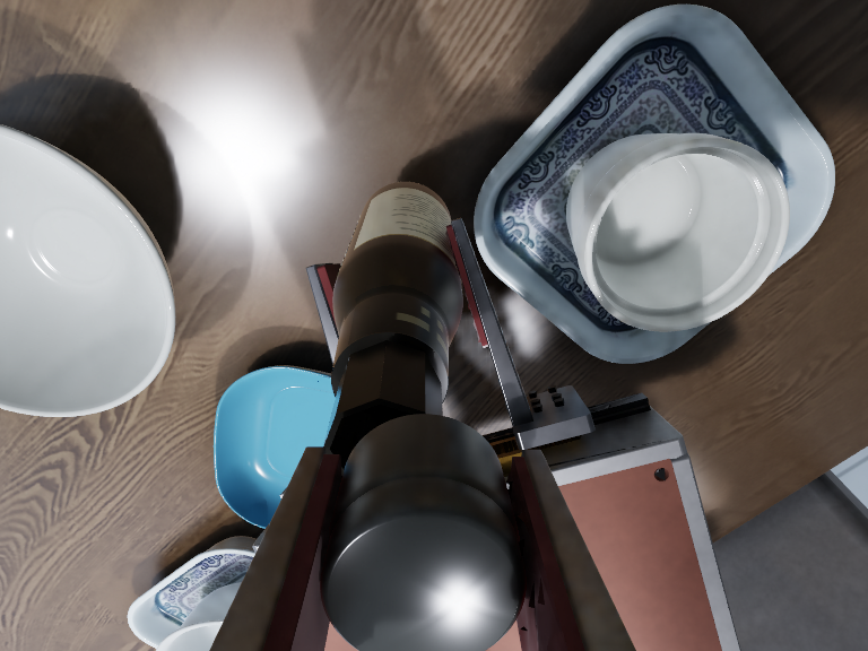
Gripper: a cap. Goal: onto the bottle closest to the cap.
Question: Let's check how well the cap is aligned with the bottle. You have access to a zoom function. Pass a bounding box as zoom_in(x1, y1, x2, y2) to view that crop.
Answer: zoom_in(210, 211, 650, 651)
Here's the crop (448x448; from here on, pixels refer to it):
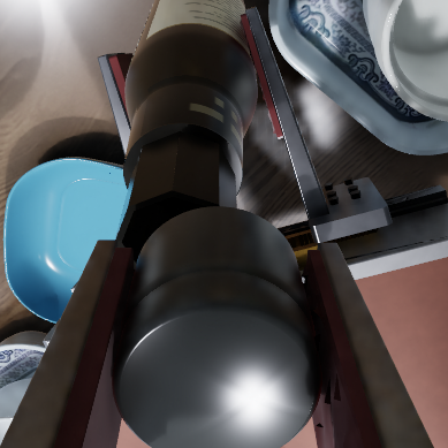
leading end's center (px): x=217, y=280
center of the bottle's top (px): x=176, y=240
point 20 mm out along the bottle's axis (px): x=168, y=317
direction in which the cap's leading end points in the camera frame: [-0.02, -0.29, 0.96]
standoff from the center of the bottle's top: 11.7 mm
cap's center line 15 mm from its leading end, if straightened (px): x=217, y=348
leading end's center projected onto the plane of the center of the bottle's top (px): x=217, y=239
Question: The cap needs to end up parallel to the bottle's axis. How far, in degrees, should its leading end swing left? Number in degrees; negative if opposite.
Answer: 0
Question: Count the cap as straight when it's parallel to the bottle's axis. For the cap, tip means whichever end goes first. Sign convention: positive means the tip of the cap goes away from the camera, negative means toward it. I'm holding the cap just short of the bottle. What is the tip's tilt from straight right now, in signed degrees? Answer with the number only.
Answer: 11
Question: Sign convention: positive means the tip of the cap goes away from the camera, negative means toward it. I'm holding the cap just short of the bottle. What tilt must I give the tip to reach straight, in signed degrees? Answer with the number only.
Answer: -11
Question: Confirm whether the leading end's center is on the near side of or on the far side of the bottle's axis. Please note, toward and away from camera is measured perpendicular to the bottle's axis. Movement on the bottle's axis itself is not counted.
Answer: near side
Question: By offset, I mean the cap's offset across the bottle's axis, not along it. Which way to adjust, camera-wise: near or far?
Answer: Far.
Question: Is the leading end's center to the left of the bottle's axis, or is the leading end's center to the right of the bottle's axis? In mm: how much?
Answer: right, 8.4 mm
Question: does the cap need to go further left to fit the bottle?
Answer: yes
